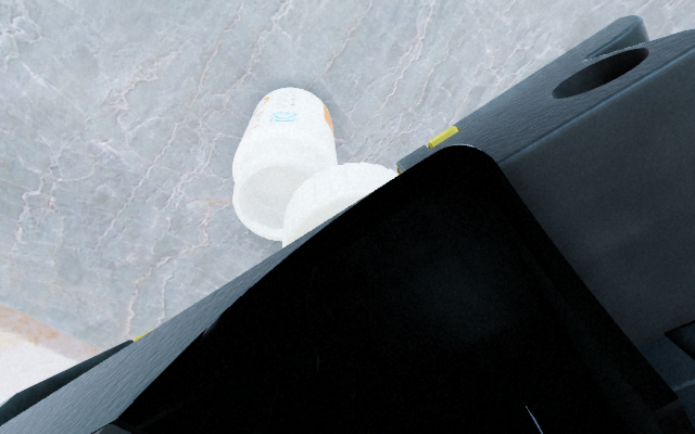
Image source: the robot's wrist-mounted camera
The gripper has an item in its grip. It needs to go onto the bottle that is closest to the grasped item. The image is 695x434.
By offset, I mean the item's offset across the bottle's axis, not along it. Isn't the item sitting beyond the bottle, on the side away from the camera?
No
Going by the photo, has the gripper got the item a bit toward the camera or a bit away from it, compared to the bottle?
A bit toward the camera, 8.0 mm.
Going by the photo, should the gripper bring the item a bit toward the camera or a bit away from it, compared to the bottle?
A bit away from the camera, 8.0 mm.
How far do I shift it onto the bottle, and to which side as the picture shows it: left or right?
23.5 mm to the left
